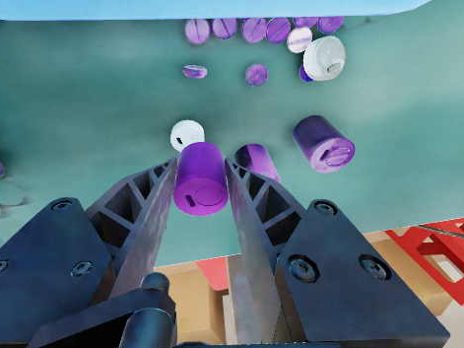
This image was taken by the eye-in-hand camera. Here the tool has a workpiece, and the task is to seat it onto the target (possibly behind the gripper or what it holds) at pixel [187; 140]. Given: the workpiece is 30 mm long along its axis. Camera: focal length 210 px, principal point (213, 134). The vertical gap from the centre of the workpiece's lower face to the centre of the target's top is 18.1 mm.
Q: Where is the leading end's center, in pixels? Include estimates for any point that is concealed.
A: (201, 159)
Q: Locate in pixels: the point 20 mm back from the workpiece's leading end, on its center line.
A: (201, 183)
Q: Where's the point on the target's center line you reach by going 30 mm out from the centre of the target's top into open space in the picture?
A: (185, 170)
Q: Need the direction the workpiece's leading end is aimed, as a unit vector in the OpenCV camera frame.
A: [-0.05, -0.53, 0.84]
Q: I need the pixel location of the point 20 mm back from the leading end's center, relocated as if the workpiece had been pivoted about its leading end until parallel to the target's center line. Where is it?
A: (201, 183)
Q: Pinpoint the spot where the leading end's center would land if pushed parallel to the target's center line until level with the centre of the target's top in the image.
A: (200, 143)
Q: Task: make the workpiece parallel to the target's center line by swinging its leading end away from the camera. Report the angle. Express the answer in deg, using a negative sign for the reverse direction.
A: 0
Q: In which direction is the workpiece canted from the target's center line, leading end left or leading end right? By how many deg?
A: 1° right
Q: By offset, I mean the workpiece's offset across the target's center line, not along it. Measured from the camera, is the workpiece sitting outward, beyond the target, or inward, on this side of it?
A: Outward
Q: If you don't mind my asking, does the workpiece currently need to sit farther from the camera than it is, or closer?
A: closer
